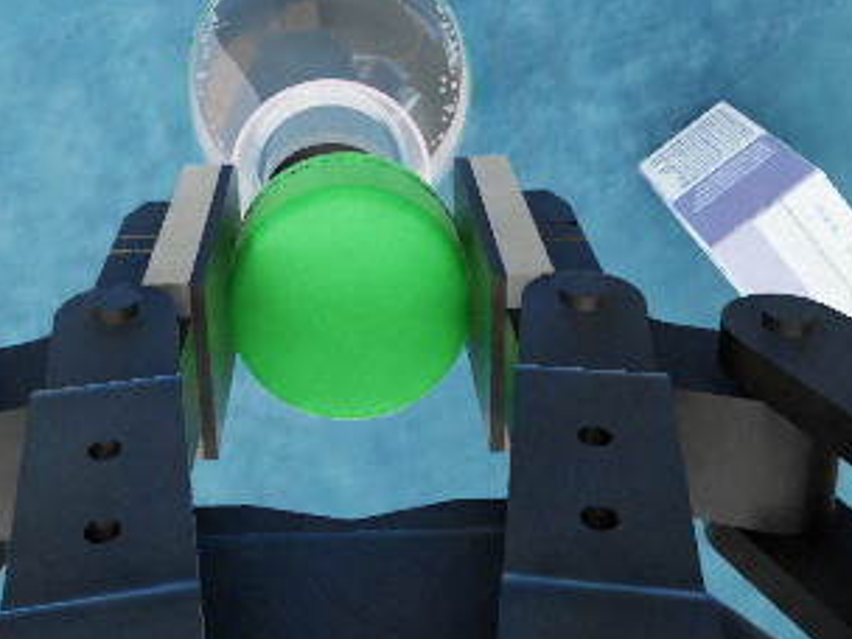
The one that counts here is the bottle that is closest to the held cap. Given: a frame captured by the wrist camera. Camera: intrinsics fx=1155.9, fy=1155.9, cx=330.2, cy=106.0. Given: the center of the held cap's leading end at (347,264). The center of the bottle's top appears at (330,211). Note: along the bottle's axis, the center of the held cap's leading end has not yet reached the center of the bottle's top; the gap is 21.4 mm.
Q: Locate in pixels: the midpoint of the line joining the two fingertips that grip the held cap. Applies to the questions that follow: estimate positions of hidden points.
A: (348,245)

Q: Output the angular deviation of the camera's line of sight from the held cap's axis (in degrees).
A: 19°

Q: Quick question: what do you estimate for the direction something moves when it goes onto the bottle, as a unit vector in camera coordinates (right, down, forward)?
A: [-0.01, -0.25, 0.97]

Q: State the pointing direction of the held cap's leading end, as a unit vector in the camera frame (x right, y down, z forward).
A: [0.00, -0.19, 0.98]

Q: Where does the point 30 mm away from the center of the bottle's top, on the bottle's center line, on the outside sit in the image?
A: (332,291)

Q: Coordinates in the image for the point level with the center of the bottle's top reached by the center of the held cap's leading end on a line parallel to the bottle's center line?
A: (344,210)

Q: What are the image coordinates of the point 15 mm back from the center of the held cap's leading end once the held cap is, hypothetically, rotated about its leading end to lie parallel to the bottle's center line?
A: (350,311)

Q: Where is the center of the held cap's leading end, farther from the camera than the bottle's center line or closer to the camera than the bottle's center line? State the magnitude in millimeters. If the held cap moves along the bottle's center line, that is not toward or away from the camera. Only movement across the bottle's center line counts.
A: closer, 0.1 mm

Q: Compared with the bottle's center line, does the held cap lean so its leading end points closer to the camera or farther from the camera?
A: farther

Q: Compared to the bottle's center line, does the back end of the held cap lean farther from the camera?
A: no
